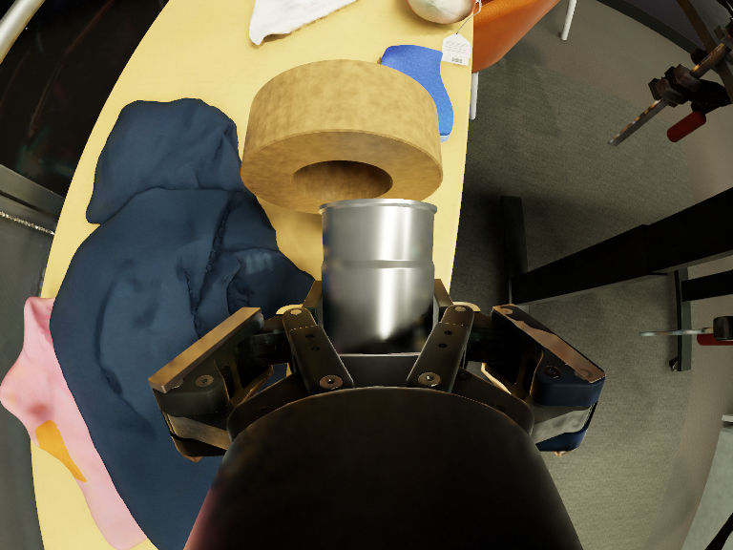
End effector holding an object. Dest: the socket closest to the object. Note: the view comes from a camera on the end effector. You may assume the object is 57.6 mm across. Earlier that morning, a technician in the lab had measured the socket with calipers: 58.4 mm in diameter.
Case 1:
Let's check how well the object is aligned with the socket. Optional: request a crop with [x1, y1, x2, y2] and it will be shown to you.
[170, 90, 540, 460]
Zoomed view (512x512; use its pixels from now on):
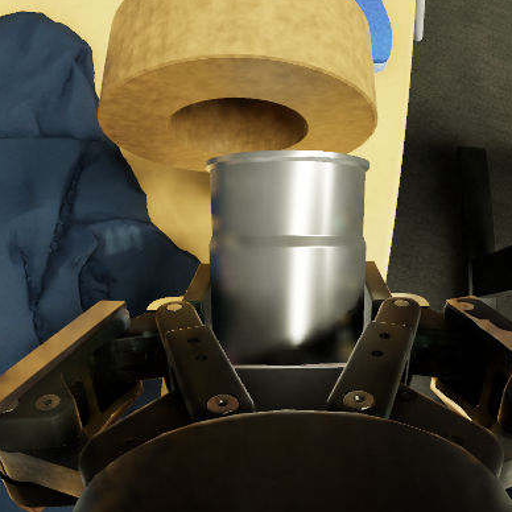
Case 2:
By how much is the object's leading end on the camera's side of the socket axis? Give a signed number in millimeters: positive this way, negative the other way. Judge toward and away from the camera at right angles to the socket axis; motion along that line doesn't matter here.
23.1
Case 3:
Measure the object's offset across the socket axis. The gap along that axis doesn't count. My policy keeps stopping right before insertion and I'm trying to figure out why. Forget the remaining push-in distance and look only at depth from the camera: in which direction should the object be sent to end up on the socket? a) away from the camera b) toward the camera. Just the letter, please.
a
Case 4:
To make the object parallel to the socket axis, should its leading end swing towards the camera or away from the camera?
Away
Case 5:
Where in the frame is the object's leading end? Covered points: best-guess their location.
[287, 163]
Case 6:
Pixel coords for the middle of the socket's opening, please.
[237, 130]
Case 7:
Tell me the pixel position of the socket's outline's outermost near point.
[234, 97]
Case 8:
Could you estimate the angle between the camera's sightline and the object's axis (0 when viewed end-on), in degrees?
82
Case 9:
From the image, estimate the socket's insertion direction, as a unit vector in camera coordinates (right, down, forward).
[0.00, -0.99, 0.16]
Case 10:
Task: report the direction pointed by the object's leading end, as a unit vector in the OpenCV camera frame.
[0.00, -1.00, -0.05]
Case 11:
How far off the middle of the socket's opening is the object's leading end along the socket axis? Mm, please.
23.2 mm
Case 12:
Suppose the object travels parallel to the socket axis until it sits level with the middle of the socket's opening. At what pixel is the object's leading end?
[286, 105]
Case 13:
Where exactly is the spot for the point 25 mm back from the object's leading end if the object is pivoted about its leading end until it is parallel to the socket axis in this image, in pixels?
[288, 233]
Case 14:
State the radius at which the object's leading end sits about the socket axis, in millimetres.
30.0
